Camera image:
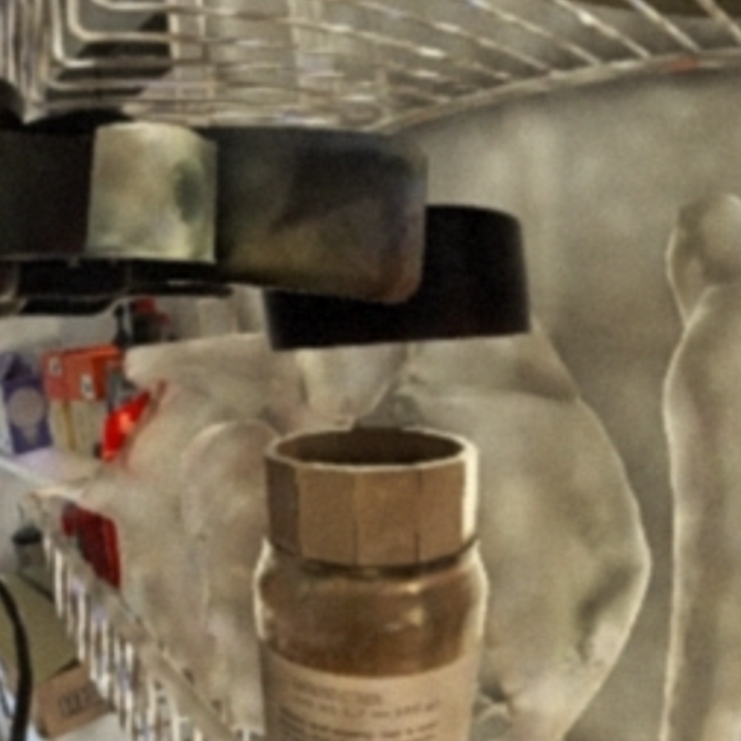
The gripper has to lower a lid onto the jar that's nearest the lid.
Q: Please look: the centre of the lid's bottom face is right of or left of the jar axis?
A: right
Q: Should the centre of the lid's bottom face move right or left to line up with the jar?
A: left
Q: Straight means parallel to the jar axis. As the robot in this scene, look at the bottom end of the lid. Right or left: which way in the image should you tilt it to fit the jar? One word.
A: left
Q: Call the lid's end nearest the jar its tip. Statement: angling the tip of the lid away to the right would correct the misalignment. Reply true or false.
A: false
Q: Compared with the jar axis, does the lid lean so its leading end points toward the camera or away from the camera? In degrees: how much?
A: 0°
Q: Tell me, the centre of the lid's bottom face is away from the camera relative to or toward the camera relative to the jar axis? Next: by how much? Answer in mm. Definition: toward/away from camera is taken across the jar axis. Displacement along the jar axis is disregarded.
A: Can't tell exactly from this view: probably between 11.0 mm toward and 0.0 mm. A closer look or another angle would help.
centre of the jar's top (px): (369, 443)
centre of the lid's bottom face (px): (399, 338)
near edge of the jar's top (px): (366, 470)
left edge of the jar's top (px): (263, 444)
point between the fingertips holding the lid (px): (430, 242)
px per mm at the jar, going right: 5.5
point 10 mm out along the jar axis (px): (368, 389)
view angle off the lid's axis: 88°
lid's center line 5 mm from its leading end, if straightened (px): (398, 308)
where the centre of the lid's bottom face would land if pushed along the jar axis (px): (401, 449)
